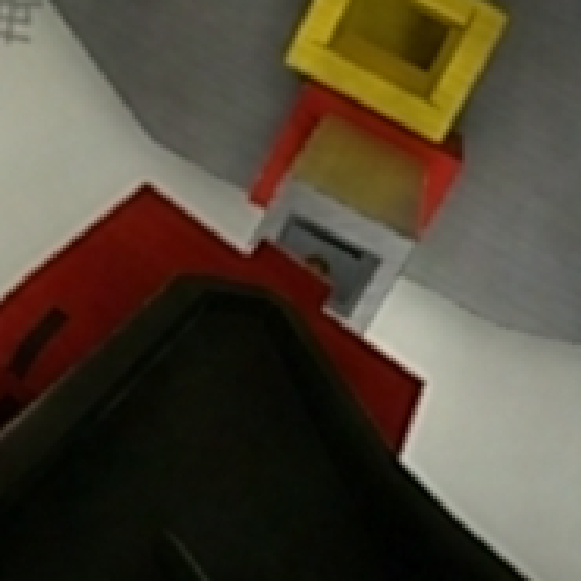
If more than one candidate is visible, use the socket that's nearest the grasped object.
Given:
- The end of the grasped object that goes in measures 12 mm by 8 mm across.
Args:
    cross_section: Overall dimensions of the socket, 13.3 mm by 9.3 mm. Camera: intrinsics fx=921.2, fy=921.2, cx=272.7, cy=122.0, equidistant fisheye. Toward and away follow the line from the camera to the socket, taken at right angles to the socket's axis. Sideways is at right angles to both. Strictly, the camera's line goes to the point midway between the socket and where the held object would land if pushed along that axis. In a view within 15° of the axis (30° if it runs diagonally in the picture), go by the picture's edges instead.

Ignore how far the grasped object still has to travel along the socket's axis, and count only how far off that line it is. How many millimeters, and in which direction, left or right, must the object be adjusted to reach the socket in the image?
3.3 mm, right

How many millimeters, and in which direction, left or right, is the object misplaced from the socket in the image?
3.3 mm, left

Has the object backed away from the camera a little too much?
No

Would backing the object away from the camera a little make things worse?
No

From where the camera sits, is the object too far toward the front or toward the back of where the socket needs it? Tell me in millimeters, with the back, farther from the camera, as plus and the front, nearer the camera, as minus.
-2.6 mm

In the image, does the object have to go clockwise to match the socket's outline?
No.

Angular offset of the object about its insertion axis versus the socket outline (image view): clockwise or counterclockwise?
clockwise
